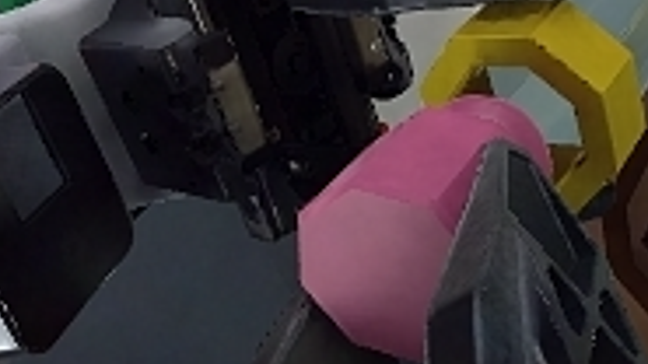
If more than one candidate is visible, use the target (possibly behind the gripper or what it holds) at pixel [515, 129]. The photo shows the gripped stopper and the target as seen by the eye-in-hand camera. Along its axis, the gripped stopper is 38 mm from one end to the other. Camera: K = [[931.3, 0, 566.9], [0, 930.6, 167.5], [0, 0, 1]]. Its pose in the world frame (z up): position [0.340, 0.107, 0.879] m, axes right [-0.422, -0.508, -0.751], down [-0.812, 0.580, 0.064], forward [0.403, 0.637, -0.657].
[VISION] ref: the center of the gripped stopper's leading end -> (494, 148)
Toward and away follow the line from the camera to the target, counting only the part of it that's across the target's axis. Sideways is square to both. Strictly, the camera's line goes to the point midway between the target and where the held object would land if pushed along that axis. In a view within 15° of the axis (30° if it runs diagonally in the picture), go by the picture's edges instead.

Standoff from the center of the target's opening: 7.1 mm
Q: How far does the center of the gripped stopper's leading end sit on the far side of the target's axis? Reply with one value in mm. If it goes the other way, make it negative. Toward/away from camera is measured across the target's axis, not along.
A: -0.4
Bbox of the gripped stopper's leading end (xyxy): [437, 92, 552, 201]
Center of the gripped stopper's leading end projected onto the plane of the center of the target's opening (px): (513, 125)
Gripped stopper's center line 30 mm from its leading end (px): (415, 247)
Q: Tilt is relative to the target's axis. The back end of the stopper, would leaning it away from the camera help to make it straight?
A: Yes
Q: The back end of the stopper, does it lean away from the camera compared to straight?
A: No
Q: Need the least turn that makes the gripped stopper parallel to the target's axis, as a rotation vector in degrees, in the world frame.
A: [-9, 1, -6]
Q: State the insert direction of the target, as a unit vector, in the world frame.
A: [0.58, -0.07, -0.81]
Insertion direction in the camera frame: [0.40, -0.56, 0.72]
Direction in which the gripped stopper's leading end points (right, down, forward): [0.29, -0.46, 0.84]
